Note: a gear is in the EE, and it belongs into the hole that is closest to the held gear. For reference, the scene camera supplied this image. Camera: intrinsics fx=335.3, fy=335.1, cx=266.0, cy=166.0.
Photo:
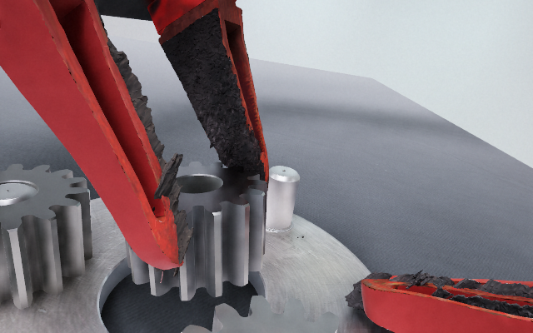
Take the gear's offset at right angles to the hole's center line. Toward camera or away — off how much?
4 mm away from the camera.
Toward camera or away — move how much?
4 mm toward the camera.
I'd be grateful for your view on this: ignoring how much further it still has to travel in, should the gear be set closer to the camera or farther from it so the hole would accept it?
closer
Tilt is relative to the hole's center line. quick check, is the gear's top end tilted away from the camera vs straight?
yes
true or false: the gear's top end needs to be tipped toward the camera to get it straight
true
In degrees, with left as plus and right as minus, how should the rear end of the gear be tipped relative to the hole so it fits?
-6°
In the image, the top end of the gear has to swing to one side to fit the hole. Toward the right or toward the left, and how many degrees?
Toward the right, 6°
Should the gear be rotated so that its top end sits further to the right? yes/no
yes
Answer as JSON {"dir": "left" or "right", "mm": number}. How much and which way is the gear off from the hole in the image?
{"dir": "right", "mm": 3}
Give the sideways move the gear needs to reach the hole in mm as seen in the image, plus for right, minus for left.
-3 mm
